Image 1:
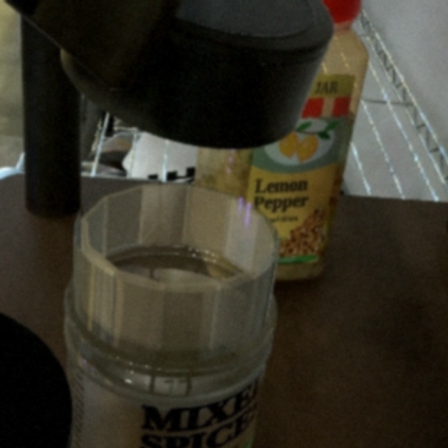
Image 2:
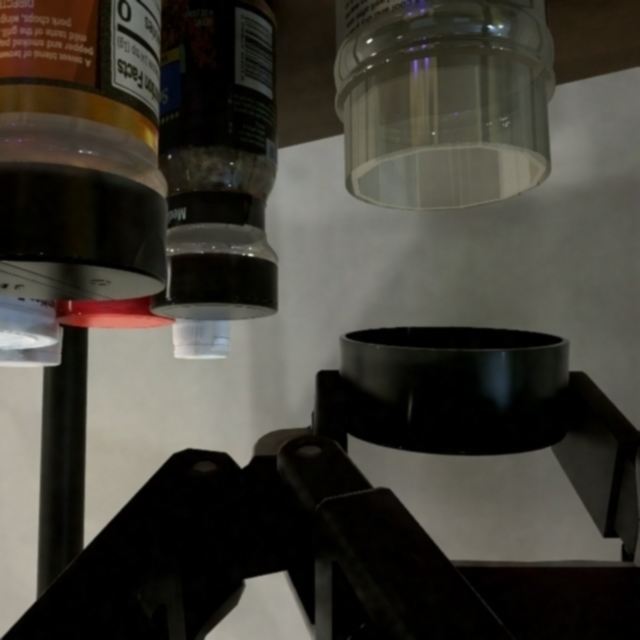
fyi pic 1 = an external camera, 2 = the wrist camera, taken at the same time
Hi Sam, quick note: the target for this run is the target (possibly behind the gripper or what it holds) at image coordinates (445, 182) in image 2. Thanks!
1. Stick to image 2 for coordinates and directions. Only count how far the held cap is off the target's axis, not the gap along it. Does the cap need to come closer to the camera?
No.
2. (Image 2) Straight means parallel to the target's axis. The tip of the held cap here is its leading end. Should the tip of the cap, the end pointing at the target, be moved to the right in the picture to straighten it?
No
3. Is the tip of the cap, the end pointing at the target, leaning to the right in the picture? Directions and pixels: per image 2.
Yes
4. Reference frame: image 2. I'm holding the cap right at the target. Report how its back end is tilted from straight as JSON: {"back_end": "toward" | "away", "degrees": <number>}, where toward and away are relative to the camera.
{"back_end": "away", "degrees": 12}
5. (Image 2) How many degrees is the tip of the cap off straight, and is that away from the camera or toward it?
12°, toward the camera
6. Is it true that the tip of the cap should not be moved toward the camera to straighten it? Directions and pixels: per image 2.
Yes
